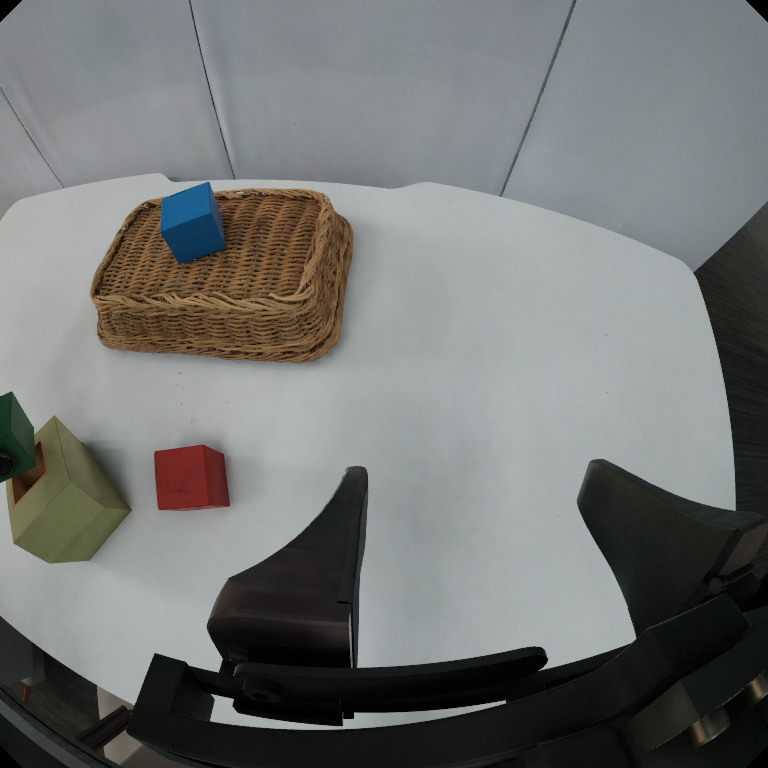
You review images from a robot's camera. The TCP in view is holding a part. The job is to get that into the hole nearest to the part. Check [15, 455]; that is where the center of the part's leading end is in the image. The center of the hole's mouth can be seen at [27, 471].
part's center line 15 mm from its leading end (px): [7, 445]
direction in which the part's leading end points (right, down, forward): [-0.20, 0.73, 0.66]
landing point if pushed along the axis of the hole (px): [29, 468]
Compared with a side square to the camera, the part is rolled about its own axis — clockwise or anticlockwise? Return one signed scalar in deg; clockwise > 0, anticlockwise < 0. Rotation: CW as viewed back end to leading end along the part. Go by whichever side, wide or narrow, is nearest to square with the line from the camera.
+29
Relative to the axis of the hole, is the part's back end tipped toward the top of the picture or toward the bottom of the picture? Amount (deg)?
up, 9°
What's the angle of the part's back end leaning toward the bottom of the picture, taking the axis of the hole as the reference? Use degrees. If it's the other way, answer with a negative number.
-9
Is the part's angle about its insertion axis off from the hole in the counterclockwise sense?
No.
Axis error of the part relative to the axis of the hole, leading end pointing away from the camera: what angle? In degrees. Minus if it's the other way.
+15
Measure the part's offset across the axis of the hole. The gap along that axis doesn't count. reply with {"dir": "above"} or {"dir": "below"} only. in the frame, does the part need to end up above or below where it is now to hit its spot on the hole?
{"dir": "below"}
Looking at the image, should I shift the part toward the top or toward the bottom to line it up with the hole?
Shift it toward the bottom of the image.
